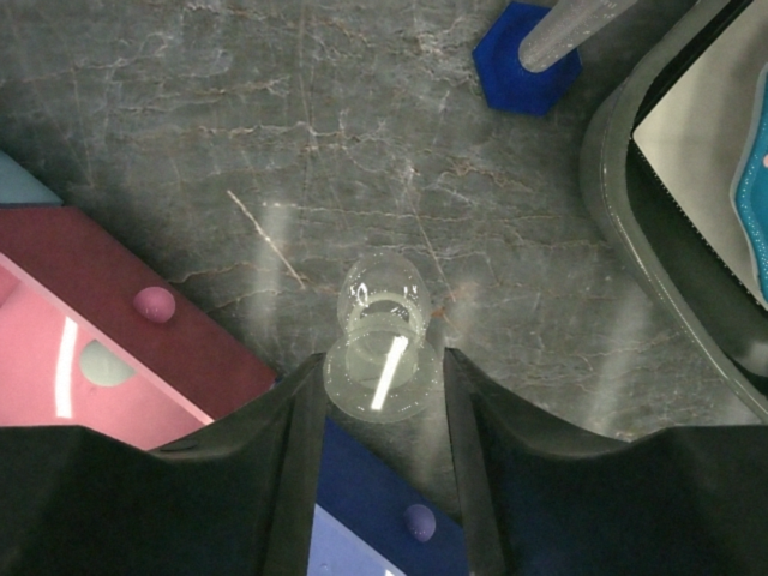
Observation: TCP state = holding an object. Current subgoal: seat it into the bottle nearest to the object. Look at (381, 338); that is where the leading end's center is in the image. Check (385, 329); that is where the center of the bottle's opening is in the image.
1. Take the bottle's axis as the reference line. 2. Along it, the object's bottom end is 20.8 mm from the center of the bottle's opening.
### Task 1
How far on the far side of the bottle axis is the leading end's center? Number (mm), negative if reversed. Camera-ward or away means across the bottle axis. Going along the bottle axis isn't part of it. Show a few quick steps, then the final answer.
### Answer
Leading end at (381, 338), bottle at (385, 329)
Gap along the axis ≈ 20.8 mm
Pushed straight in, it lands at (381, 322)
Its miss has a component of 7.0 px toward the camera
Scale that way ≈ 2.33 px/mm
Offset = 7.0 / 2.33 = 3.0 mm
=> -3.0

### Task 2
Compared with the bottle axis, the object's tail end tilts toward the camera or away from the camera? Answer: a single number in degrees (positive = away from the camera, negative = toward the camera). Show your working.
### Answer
If it were straight, the object would be seen about 18° from end-on
It's seen about 33° from end-on
Its tail end leans 33 - 18 = 15° away from the camera, so its leading end points toward the camera
=> +15

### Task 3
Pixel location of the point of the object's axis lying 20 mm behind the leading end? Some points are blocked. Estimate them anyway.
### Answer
(381, 372)

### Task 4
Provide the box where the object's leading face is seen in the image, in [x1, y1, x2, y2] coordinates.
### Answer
[350, 311, 412, 363]

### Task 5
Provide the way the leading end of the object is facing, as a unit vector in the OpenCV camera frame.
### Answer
[-0.01, -0.45, 0.89]

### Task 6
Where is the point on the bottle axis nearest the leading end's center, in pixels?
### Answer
(386, 346)
